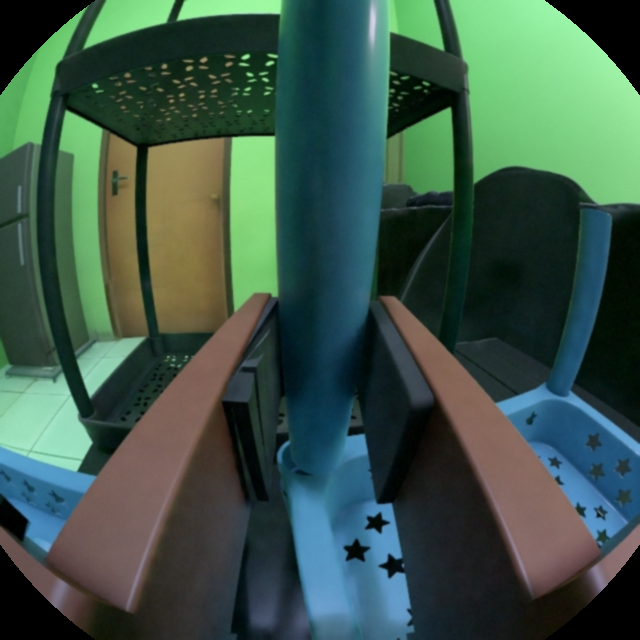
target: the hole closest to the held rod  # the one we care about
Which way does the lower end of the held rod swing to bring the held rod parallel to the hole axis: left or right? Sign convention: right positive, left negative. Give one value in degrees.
1
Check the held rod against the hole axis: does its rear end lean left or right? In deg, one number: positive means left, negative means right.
-1
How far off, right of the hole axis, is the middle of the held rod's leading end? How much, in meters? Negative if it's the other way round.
0.0037
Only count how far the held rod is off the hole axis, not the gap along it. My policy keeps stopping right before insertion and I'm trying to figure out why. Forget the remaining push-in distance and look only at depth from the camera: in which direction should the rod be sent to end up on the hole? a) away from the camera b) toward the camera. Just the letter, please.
a
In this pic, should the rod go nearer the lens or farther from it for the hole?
Farther
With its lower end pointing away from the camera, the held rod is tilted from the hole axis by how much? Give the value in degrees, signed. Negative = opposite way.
8
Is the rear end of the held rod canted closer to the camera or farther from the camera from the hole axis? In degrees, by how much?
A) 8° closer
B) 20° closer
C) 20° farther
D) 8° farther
A
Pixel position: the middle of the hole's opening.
(306, 455)
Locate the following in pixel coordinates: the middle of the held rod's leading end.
(316, 454)
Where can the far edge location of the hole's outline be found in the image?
(306, 438)
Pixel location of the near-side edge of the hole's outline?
(306, 474)
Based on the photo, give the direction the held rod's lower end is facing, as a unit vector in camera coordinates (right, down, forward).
[-0.03, 0.88, 0.46]
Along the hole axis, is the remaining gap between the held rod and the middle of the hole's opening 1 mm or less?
No
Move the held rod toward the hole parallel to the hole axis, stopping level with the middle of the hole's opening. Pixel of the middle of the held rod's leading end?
(316, 472)
